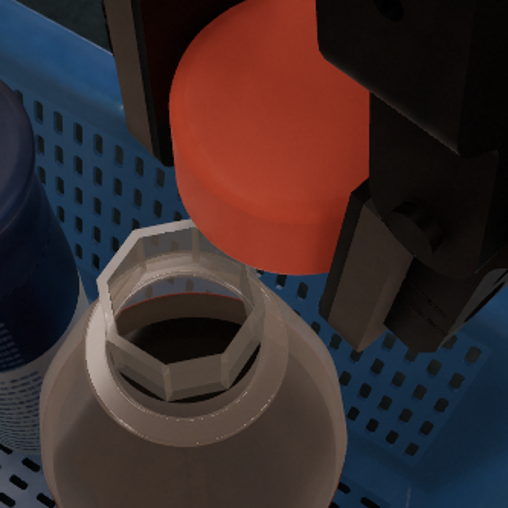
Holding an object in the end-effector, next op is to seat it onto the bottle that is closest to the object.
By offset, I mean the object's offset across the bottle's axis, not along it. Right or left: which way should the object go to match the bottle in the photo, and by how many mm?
Left, 15 mm
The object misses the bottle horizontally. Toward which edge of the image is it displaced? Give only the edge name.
right
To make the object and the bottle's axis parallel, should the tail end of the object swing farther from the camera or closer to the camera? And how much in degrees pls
0°
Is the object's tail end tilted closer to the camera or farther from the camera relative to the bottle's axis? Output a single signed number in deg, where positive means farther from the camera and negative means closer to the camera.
0
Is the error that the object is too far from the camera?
Yes
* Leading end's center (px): (295, 169)
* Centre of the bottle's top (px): (179, 294)
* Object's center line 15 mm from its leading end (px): (303, 102)
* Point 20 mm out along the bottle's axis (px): (174, 232)
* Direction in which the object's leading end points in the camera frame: [0.06, 0.35, 0.93]
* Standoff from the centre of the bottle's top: 22 mm
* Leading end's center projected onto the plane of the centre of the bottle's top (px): (284, 246)
